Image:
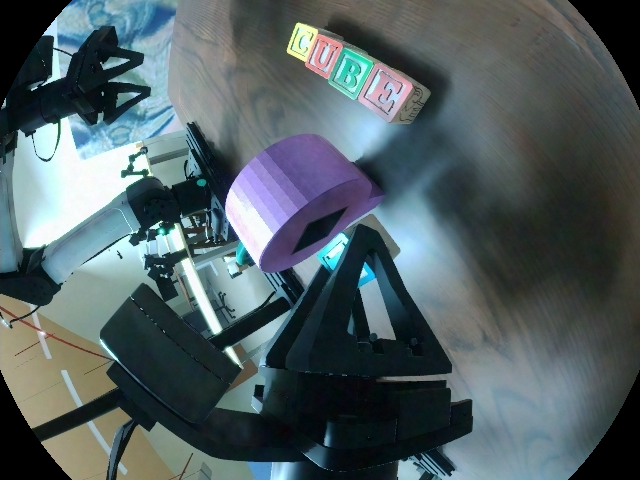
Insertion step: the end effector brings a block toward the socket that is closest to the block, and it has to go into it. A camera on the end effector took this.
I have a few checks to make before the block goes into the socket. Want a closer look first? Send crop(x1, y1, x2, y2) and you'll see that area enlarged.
crop(250, 150, 390, 290)
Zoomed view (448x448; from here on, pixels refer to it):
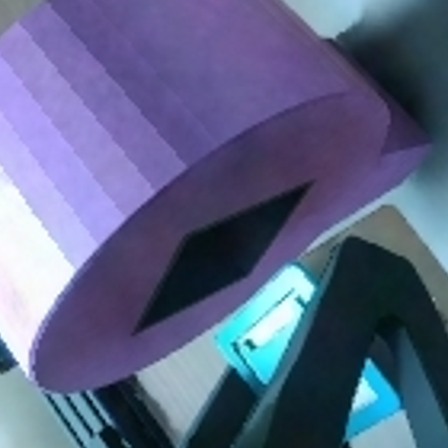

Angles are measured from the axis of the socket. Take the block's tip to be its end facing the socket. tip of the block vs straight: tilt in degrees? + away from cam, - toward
-8°

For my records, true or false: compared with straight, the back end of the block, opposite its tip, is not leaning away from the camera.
False

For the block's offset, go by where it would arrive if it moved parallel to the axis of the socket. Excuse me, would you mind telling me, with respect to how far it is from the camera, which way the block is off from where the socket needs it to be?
Too near the camera

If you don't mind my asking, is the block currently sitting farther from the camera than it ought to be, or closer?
closer

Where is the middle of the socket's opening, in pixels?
(221, 259)

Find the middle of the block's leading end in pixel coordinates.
(300, 267)

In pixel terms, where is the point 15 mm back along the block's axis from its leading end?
(349, 332)

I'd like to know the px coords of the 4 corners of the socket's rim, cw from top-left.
(188, 237), (307, 186), (246, 275), (138, 330)

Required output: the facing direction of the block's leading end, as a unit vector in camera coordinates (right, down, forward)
[-0.60, -0.79, 0.13]

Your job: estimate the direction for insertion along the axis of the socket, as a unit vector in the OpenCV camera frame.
[-0.60, -0.76, 0.26]

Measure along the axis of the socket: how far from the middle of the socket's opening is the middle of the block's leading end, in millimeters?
12.5 mm

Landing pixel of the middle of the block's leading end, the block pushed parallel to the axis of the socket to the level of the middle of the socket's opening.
(258, 218)
